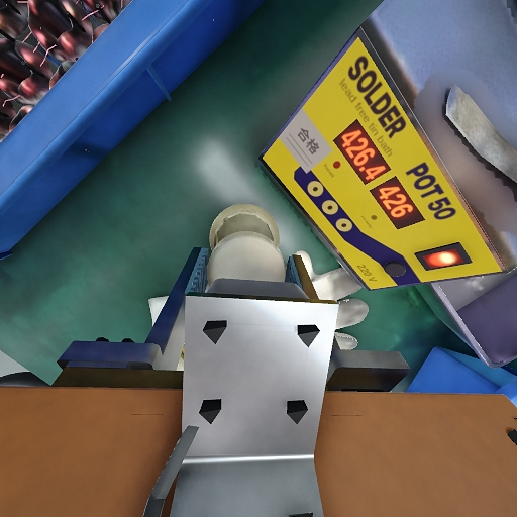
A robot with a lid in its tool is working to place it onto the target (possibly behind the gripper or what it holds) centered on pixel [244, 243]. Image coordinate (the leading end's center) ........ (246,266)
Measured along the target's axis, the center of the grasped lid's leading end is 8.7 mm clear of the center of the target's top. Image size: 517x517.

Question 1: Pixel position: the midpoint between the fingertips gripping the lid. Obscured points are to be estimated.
(247,266)
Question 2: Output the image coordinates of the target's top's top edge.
(244,211)
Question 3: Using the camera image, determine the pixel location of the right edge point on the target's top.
(275,242)
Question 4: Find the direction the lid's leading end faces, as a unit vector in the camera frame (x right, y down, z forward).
[-0.07, -0.31, 0.95]
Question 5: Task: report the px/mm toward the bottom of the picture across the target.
1.3
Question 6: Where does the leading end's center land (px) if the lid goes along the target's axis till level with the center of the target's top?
(246,263)
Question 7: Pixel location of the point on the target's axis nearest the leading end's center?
(244,244)
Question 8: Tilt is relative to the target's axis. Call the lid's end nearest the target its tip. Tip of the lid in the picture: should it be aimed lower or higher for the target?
lower
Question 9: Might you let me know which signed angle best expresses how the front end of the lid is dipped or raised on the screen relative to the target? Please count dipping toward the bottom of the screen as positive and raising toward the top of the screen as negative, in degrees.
-4.6°
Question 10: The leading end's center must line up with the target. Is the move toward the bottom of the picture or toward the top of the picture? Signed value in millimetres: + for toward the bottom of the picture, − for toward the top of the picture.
-16
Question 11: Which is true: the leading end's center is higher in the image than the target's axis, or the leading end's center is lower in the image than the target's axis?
Lower
